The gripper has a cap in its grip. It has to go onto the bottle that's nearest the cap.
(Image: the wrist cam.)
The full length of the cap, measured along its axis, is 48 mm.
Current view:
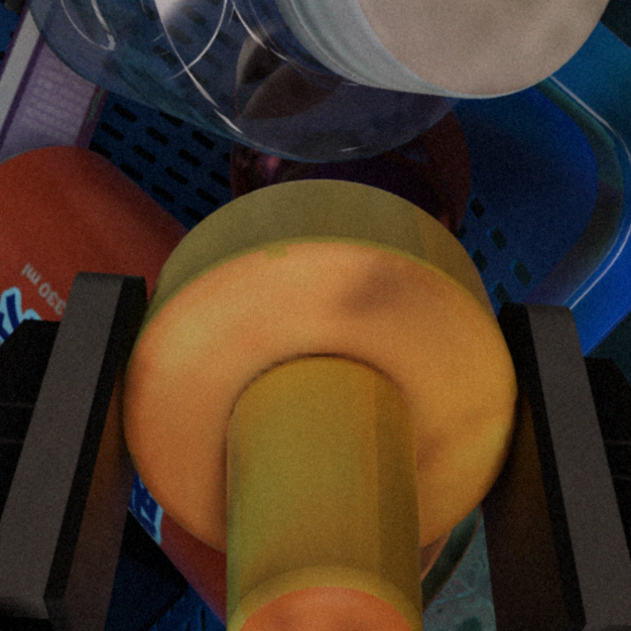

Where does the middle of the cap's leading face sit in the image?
(319, 334)
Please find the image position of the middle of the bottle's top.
(361, 241)
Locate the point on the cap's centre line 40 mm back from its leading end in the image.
(324, 579)
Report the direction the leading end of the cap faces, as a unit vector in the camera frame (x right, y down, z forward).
[-0.03, -0.42, 0.91]
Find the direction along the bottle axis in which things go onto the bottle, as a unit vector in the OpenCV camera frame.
[-0.04, -0.40, 0.92]
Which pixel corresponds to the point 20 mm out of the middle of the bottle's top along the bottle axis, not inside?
(369, 290)
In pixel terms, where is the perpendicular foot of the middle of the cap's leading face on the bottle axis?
(386, 399)
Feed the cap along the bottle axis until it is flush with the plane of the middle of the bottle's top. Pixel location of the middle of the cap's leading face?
(314, 191)
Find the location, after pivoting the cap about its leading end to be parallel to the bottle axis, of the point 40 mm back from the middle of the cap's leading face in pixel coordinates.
(328, 571)
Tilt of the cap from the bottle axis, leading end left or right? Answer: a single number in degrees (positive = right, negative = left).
1
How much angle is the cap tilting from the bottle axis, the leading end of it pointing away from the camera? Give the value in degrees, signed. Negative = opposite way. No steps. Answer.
-1
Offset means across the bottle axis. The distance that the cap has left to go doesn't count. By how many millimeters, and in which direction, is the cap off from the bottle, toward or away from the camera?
10 mm toward the camera
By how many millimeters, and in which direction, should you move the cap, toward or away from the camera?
10 mm away from the camera
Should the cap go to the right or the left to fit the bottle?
It should go to the right.
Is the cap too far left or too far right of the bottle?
left
